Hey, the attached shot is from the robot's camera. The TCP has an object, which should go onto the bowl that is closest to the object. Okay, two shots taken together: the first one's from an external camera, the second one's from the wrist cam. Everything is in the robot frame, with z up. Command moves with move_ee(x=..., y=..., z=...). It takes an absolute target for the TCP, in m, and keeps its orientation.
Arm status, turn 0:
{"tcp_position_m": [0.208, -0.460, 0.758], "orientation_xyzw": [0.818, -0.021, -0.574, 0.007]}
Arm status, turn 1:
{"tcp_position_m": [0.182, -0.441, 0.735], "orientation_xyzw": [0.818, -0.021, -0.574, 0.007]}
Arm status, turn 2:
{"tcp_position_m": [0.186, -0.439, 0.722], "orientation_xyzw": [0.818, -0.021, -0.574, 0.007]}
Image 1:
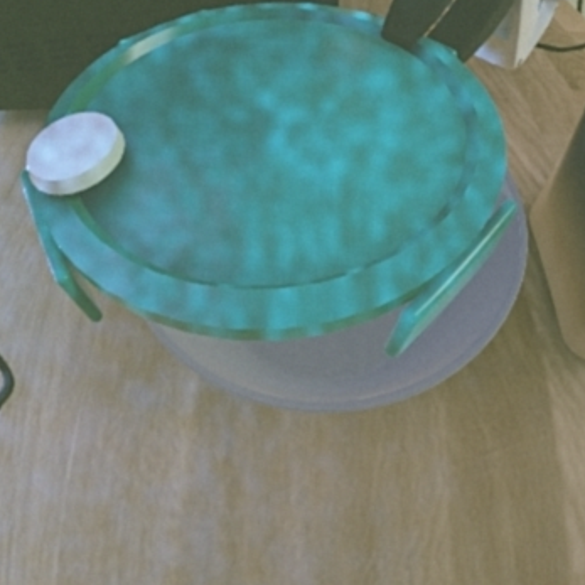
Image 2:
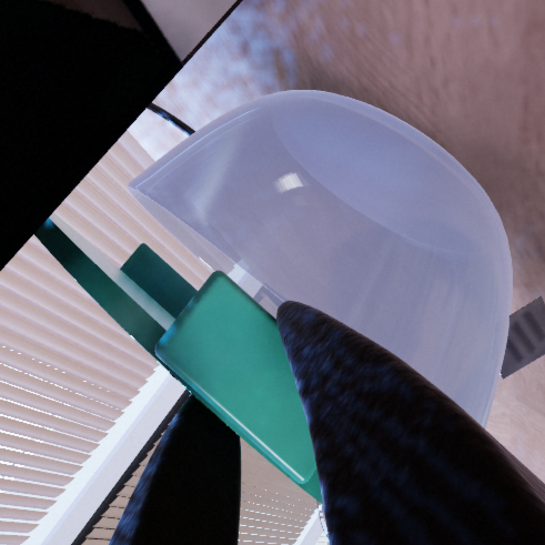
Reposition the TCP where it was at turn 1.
move_ee(x=0.182, y=-0.441, z=0.735)
